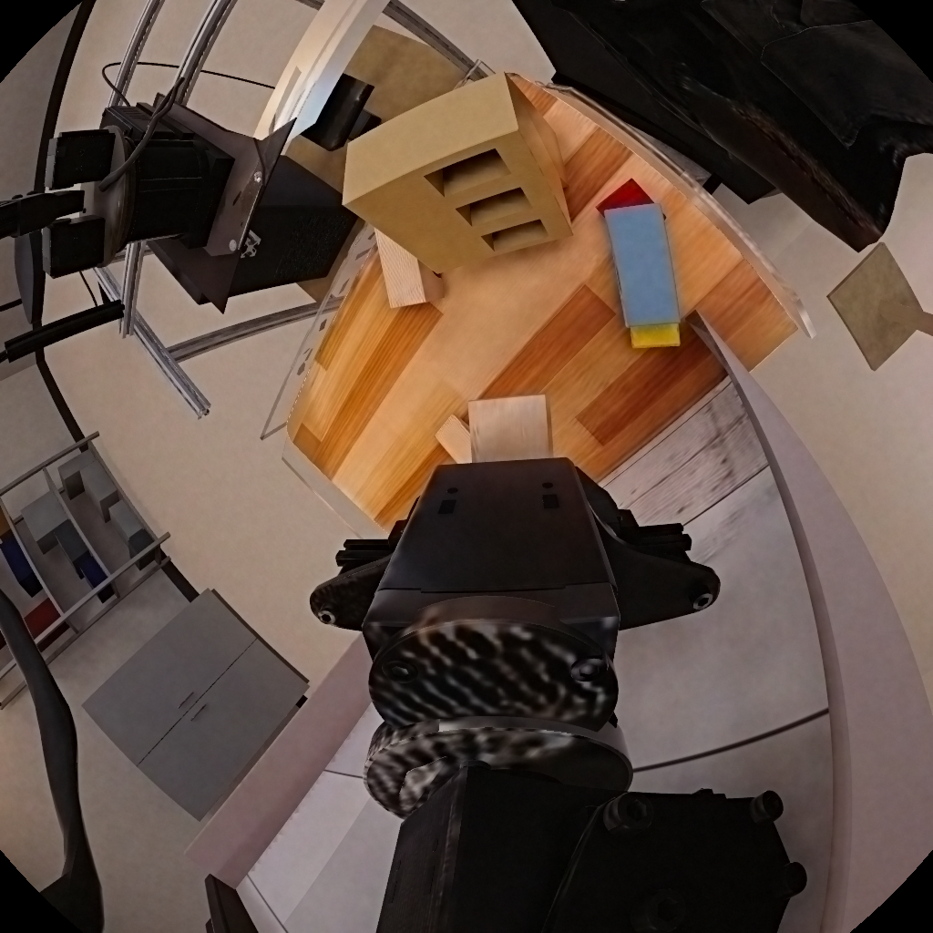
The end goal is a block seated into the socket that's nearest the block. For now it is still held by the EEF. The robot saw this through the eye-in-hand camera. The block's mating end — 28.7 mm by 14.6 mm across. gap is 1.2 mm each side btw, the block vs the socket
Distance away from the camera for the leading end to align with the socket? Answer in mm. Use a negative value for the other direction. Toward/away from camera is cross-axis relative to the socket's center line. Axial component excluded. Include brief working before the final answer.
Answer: Leading end at [509, 397], socket at [494, 207]
Gap along the axis ≈ 90.4 mm
Pushed straight in, it lands at [487, 204]
Its miss has a component of 3.7 px closer to the camera
Scale that way ≈ 1.32 px/mm
Offset = 3.7 / 1.32 = 2.8 mm
Final answer: 2.8
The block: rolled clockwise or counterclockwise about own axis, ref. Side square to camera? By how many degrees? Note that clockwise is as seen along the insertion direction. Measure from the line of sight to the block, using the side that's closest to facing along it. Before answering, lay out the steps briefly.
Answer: Across its leading end, its midline runs from [473, 401] to [547, 394]
Square to the camera, that would run from [471, 400] to [547, 395]
So it's rolled about 12° counterclockwise
Final answer: counterclockwise, 12°
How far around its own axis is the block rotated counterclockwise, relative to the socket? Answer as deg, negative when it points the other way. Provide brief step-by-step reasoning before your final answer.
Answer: Across its leading end, its midline runs from [473, 401] to [547, 394]
Matched to the socket, that would run from [475, 401] to [546, 394]
So it's rolled about 8° clockwise
Final answer: -8
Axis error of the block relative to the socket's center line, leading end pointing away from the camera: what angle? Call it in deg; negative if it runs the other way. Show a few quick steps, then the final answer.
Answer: If it were straight, the block would be seen about 78° from end-on
It's seen about 85° from end-on
Its tail end leans 85 - 78 = 7° farther from the camera, so its leading end points closer to the camera
Final answer: -7
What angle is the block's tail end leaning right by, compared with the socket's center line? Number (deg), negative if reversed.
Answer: -1
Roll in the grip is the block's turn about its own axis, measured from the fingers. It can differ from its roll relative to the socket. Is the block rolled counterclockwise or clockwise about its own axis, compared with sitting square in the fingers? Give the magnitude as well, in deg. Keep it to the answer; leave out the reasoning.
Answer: counterclockwise, 11°
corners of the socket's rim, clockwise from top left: [455, 208], [520, 186], [533, 208], [471, 226]
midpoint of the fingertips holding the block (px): [513, 493]
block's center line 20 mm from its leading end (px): [513, 451]
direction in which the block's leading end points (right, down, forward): [-0.07, -0.99, -0.07]
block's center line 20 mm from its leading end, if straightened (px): [514, 450]
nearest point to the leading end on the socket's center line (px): [517, 398]
